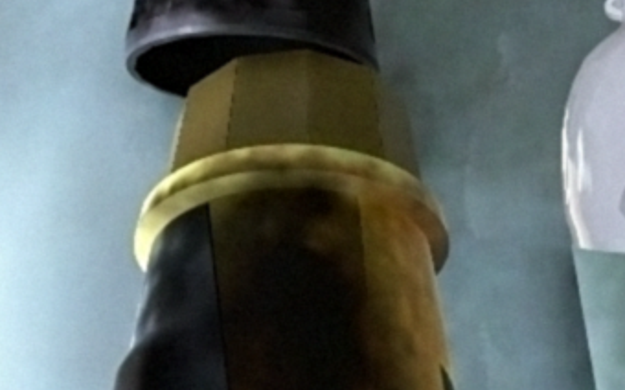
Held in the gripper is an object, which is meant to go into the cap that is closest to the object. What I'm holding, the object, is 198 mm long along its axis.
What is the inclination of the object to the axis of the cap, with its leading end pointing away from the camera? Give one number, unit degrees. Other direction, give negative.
28
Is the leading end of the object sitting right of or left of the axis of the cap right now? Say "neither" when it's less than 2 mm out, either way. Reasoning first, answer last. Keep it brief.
Leading end at (293, 135), cap at (253, 78)
Gap along the axis ≈ 11.7 mm
Pushed straight in, it lands at (294, 79)
Its miss has a component of 40.8 px right
Scale that way ≈ 4.83 px/mm
Offset = 40.8 / 4.83 = 8.4 mm
=> Right
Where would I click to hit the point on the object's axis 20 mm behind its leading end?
(292, 227)
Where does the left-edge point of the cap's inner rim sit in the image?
(137, 74)
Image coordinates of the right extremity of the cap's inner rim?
(367, 82)
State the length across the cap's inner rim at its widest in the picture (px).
233
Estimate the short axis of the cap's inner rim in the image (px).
70
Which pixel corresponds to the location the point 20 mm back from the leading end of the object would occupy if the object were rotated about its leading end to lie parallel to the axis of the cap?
(290, 241)
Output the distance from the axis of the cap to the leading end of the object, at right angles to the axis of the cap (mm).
8.5
